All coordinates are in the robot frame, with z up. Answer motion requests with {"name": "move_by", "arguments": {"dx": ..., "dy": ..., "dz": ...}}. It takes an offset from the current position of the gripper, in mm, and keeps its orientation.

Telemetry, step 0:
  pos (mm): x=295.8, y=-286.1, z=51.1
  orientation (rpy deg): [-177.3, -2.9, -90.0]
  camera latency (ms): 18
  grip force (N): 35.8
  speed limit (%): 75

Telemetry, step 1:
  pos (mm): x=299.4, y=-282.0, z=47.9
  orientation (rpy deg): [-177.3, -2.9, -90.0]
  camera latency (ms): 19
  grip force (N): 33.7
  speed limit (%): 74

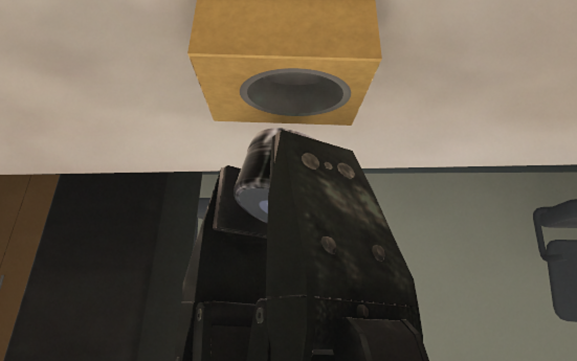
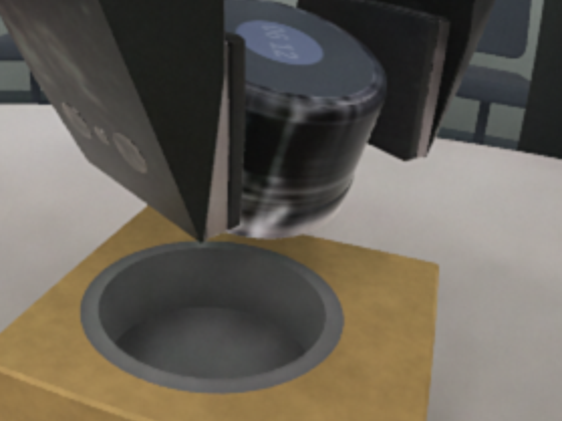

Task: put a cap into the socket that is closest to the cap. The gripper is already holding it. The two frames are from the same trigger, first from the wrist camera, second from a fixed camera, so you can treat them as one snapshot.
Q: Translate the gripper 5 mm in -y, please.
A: {"name": "move_by", "arguments": {"dx": 0.0, "dy": -5.0, "dz": 0.0}}

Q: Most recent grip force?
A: 33.7 N

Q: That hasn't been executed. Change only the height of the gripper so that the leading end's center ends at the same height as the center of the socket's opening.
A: {"name": "move_by", "arguments": {"dx": 0.0, "dy": 0.0, "dz": -17.8}}

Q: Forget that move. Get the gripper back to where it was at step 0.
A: {"name": "move_by", "arguments": {"dx": -3.6, "dy": -4.1, "dz": 3.2}}
